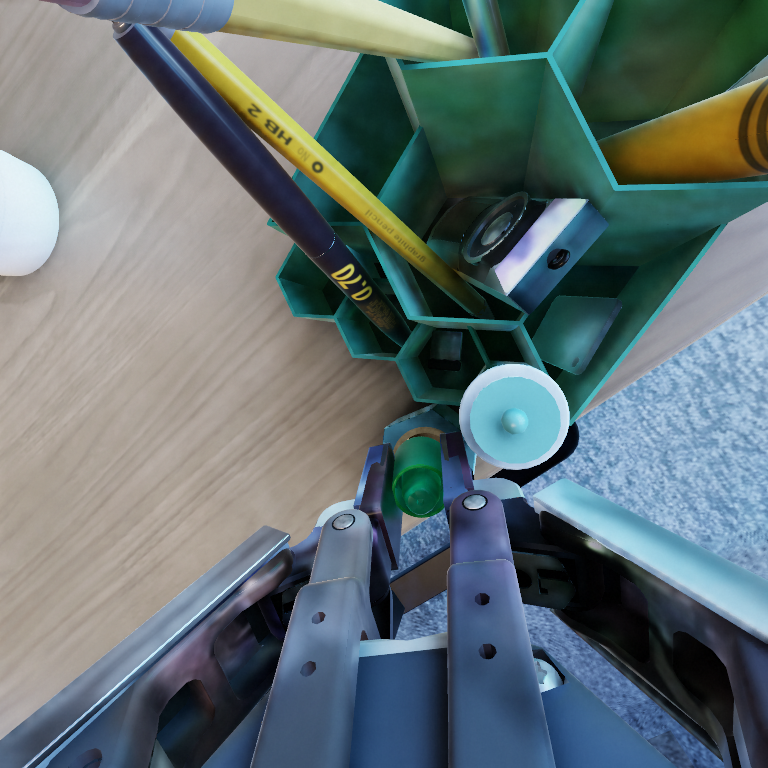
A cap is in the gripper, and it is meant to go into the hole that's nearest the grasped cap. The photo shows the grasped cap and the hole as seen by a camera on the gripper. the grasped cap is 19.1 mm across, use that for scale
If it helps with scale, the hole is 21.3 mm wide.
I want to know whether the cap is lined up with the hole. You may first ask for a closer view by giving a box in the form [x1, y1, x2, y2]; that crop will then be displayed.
[360, 380, 500, 520]
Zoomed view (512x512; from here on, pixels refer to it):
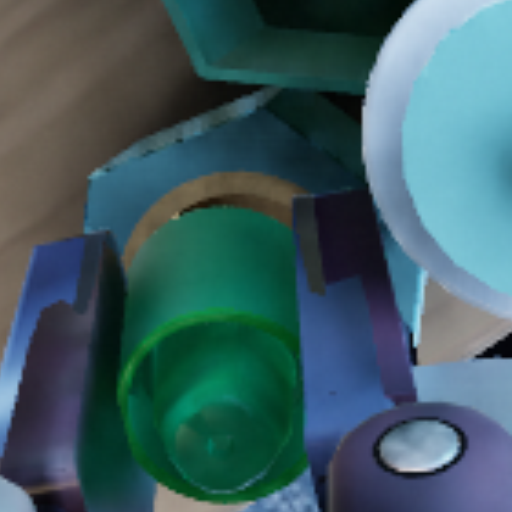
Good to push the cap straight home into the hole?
Not yet. Swing the cap's rear end 9° left and 10° up in the image, pivoting on its leading end. Move the cap 0.0026 m down in the image. Then slide it straight in.
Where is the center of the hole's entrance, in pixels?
(242, 298)
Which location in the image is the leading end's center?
(225, 301)
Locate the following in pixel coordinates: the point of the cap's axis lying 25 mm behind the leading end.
(221, 435)
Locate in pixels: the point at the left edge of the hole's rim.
(138, 292)
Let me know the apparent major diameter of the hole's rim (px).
216 px
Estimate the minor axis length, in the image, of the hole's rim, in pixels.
203 px
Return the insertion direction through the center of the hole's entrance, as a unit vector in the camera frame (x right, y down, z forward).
[0.25, -0.07, 0.97]
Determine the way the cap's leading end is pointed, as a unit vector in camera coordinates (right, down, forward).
[0.09, -0.25, 0.96]
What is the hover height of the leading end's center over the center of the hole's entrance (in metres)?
0.0114 m
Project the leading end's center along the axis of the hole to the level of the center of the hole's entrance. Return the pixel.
(244, 273)
